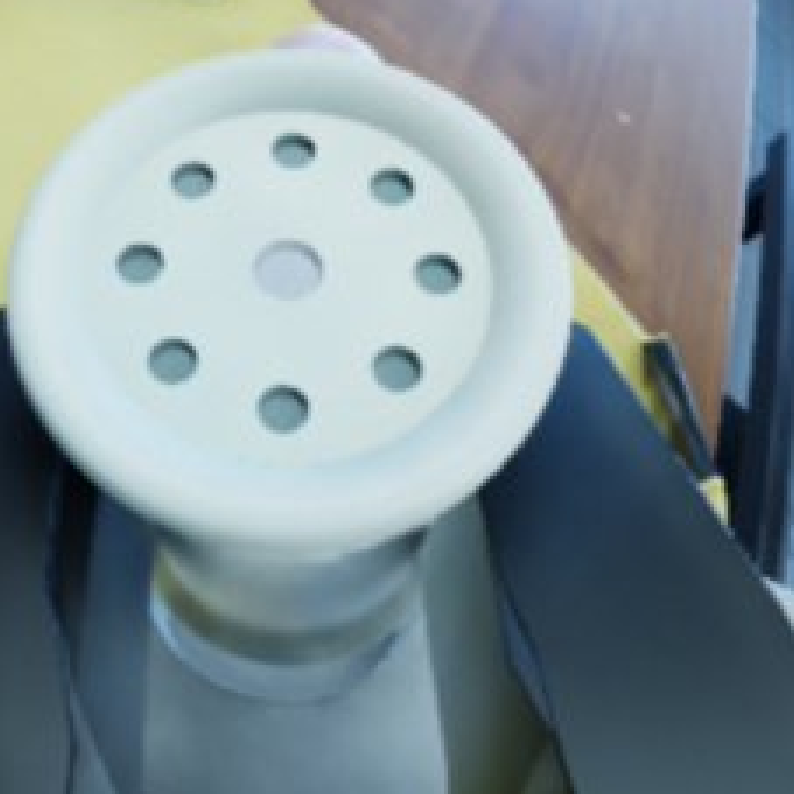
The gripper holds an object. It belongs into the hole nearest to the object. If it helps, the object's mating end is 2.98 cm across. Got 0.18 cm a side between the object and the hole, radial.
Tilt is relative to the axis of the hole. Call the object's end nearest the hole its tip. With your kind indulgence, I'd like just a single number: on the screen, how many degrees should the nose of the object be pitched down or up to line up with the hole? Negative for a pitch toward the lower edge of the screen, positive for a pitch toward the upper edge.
+2°
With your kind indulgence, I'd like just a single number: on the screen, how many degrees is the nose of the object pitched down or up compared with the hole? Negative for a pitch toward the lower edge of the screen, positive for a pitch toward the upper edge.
-2°
